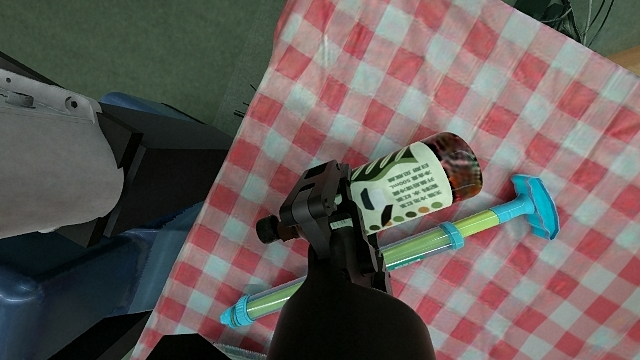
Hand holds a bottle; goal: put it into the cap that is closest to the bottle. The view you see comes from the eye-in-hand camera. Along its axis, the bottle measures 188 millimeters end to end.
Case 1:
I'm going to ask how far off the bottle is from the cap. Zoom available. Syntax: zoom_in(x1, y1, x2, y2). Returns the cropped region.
zoom_in(220, 190, 320, 290)
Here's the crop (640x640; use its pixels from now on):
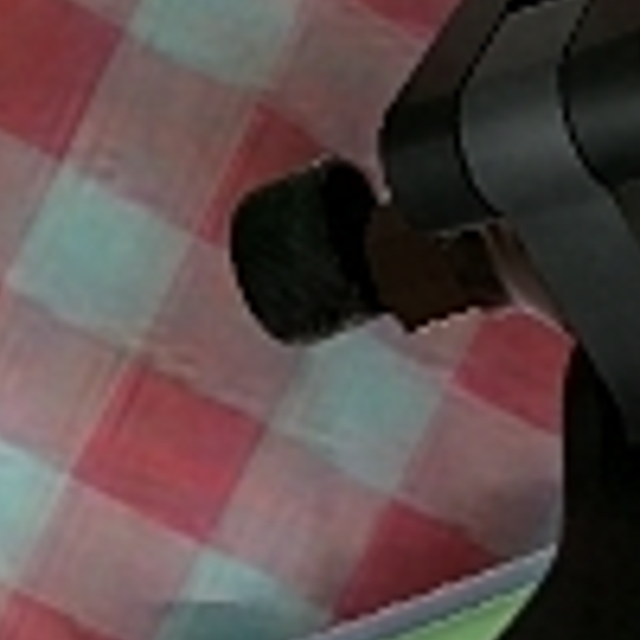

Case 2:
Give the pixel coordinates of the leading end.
(400, 268)

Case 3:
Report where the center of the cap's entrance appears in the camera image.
(361, 232)

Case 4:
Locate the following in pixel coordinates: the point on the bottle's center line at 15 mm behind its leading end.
(477, 237)

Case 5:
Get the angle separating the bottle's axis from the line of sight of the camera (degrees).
64°

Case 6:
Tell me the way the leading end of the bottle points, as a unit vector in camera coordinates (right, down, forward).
[-0.90, 0.39, 0.18]

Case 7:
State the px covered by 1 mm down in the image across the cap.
5.9

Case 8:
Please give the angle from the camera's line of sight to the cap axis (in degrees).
67°

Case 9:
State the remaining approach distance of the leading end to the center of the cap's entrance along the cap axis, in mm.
3.2 mm

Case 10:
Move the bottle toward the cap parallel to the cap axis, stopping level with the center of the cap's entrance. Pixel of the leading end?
(383, 275)

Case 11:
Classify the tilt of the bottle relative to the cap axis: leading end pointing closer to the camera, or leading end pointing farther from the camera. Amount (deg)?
farther, 4°

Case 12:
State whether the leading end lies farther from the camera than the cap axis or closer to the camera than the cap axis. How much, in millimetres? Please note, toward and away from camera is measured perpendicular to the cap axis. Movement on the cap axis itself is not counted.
Can't tell exactly from this view: probably between 2.0 mm closer and 9.0 mm farther. A closer look or another angle would help.
